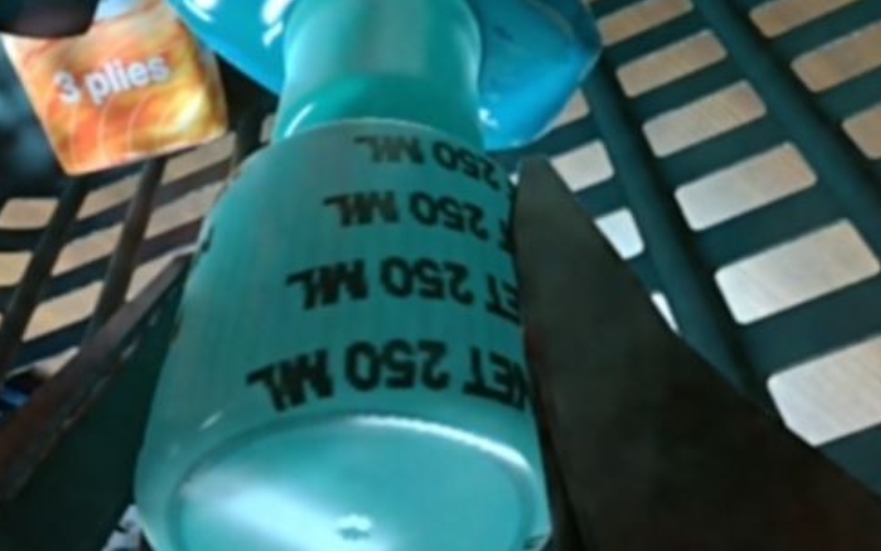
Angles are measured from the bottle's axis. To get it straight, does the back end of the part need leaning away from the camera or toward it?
Toward the camera

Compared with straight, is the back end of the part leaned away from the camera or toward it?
Away from the camera

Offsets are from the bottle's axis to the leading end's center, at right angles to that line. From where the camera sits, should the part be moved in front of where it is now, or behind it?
in front
